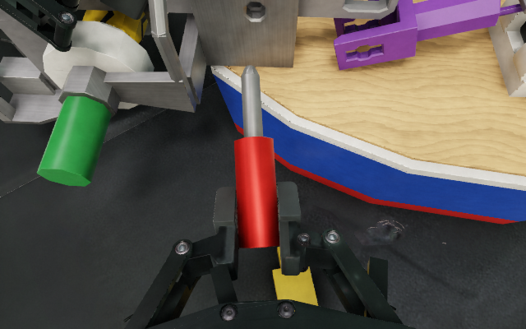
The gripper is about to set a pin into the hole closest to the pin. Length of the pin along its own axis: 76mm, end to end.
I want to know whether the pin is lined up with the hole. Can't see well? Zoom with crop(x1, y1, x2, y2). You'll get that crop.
crop(170, 0, 330, 160)
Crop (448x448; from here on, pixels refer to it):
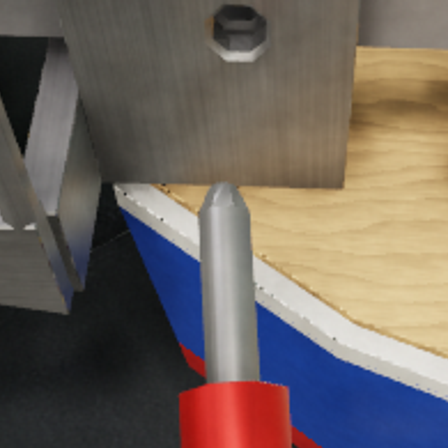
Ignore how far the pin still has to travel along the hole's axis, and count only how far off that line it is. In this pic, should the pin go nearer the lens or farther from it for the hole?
Nearer
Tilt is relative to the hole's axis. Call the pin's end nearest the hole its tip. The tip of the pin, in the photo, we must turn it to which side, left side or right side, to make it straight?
right
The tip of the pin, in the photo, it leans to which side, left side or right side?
left
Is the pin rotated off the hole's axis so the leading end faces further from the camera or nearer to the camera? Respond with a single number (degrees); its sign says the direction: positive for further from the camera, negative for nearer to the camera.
-13
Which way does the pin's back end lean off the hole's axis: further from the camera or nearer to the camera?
Further
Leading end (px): (222, 187)
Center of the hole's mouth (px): (238, 33)
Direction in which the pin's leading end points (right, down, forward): [-0.06, -0.98, 0.17]
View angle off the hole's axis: 41 degrees
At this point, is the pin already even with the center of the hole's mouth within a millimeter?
No
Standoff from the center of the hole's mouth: 30.9 mm
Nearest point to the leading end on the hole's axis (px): (224, 177)
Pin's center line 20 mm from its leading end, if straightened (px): (211, 294)
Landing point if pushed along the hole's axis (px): (237, 44)
